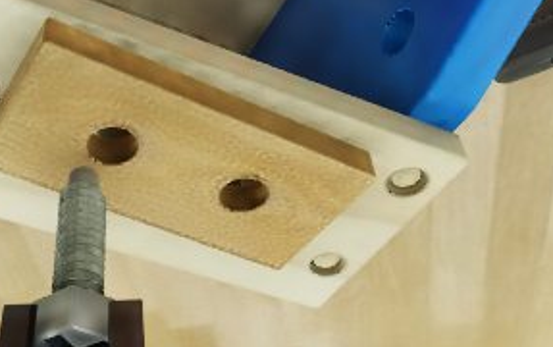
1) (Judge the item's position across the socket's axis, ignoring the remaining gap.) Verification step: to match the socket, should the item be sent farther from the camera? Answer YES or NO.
NO
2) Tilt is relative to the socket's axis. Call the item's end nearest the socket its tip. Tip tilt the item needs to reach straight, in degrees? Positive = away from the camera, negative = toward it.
-3°
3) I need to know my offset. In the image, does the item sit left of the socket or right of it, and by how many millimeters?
Left of it, 7 mm
